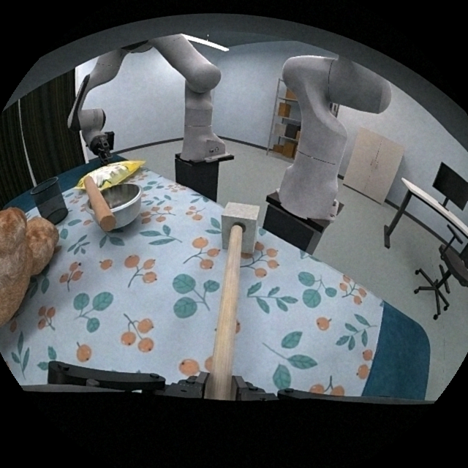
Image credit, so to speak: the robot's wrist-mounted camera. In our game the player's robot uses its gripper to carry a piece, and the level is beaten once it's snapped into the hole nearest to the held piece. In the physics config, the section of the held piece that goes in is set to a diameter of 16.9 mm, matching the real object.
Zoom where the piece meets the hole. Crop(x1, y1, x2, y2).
crop(200, 190, 300, 290)
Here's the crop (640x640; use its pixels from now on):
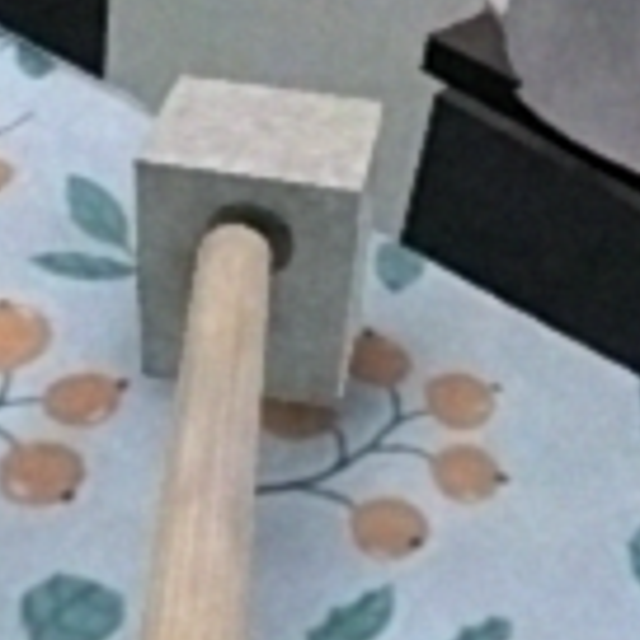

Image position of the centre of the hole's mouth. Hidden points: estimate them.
(248, 241)

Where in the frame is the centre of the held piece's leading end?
(234, 253)

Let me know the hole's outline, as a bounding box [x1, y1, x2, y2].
[203, 202, 294, 278]

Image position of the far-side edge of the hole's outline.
(235, 274)

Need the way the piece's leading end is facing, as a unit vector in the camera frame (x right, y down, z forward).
[0.07, -0.56, 0.82]

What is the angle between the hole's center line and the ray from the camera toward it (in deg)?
37

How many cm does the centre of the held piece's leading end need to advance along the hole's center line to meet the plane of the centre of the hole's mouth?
0.6 cm

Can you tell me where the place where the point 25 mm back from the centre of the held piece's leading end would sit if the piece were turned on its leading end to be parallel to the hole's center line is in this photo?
(208, 319)

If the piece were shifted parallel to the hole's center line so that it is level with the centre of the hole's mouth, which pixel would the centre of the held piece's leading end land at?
(239, 240)

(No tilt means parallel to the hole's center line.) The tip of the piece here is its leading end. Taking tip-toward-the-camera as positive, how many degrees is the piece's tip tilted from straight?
-6 degrees

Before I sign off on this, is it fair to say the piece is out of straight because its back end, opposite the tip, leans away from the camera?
No

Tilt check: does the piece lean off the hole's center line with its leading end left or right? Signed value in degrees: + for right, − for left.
-8

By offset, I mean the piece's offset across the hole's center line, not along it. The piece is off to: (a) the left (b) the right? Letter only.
a

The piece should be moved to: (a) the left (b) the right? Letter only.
b

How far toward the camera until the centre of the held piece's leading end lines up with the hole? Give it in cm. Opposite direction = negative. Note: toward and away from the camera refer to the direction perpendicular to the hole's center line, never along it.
+0.1
